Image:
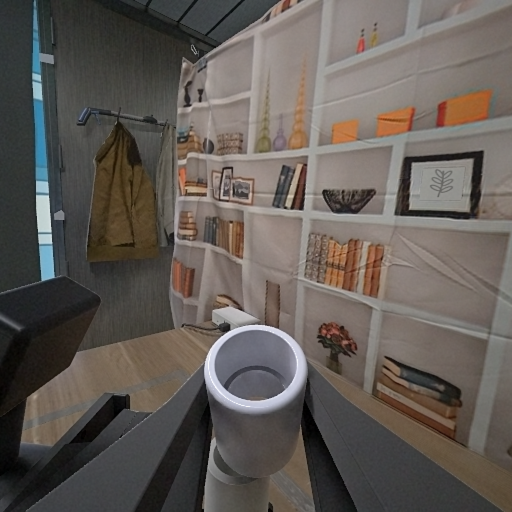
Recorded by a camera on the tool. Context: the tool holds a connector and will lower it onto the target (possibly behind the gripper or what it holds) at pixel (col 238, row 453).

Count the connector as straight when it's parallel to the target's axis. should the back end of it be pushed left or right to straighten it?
right

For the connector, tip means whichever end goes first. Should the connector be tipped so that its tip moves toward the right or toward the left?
Its tip should move toward the left.

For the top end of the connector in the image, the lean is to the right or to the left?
left

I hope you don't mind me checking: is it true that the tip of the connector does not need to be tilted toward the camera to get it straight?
No

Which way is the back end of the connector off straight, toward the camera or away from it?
Toward the camera, by 23°.

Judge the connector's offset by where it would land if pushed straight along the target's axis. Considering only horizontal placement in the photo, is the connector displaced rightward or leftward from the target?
It's displaced rightward.

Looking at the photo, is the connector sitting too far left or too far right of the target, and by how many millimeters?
Too far right, 6.9 mm

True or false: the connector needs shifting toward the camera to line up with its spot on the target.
True
